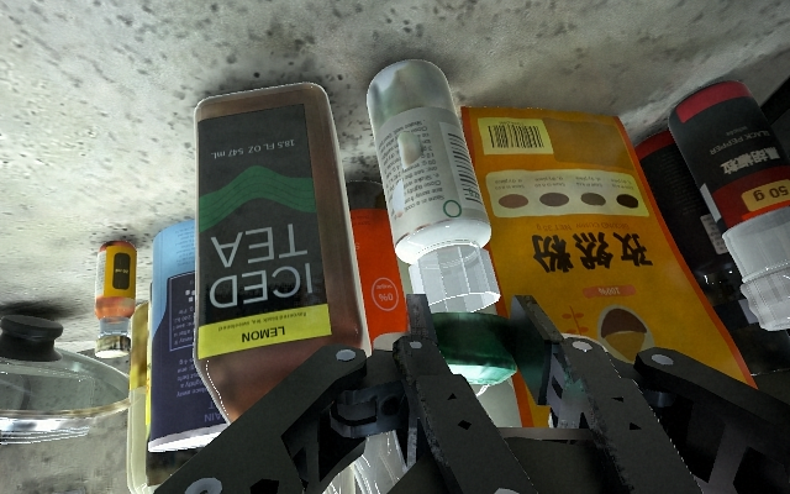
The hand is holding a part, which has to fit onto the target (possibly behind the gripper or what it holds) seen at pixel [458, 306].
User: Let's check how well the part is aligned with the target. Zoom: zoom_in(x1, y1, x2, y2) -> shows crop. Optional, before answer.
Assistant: zoom_in(360, 260, 540, 440)
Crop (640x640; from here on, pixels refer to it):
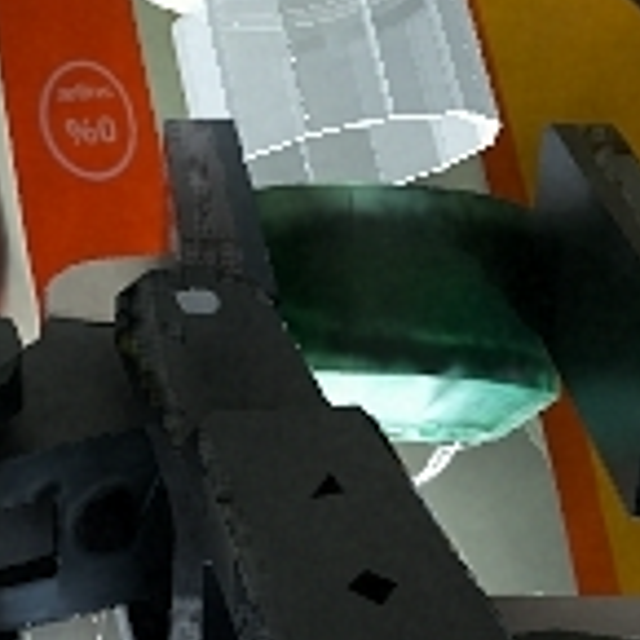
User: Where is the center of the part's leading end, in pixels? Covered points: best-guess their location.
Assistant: [363, 216]
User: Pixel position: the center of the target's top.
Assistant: [350, 162]
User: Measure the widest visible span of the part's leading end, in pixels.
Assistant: 358
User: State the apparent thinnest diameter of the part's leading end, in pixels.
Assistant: 66
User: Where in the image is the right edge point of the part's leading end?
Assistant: [547, 217]
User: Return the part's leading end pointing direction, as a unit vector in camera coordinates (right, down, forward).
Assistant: [0.04, -0.94, 0.33]
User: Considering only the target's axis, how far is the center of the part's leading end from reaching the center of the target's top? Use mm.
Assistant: 6 mm
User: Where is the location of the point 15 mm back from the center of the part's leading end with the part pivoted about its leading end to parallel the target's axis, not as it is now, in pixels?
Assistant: [396, 352]
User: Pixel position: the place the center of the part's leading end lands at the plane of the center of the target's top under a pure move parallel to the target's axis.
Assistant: [352, 168]
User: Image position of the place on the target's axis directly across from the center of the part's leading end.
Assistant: [362, 212]
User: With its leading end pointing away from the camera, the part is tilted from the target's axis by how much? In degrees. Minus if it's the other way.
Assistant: -0.5
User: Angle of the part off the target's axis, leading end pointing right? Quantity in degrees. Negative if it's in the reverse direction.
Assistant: 12.9
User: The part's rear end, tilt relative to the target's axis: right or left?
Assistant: Left
